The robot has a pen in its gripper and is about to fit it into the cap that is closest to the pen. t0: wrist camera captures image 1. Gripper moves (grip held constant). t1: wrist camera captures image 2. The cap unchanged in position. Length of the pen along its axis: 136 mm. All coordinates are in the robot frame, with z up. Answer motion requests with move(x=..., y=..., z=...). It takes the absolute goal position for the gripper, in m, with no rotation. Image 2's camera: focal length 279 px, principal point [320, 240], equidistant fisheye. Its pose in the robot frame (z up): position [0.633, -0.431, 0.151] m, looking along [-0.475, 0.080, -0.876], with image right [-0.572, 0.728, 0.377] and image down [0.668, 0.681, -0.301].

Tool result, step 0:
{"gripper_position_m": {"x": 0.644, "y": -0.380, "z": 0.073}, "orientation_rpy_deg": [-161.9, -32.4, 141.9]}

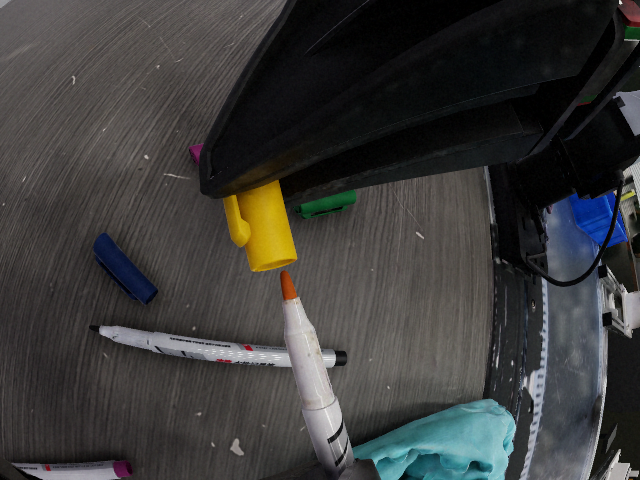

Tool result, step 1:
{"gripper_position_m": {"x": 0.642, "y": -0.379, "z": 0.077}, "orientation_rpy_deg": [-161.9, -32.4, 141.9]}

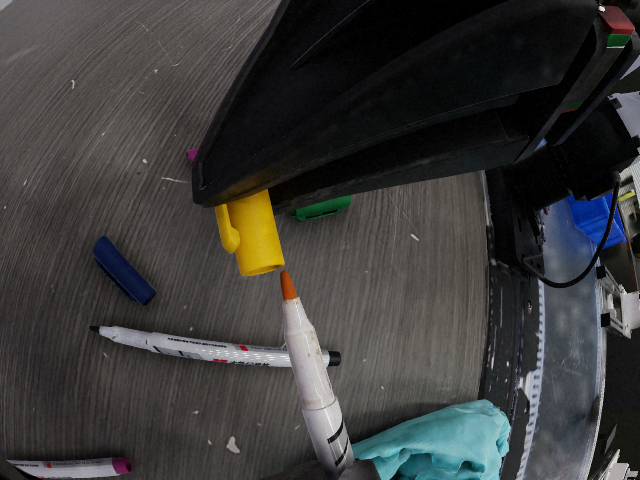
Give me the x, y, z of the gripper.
{"x": 0.642, "y": -0.379, "z": 0.077}

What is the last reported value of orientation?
[-161.9, -32.4, 141.9]
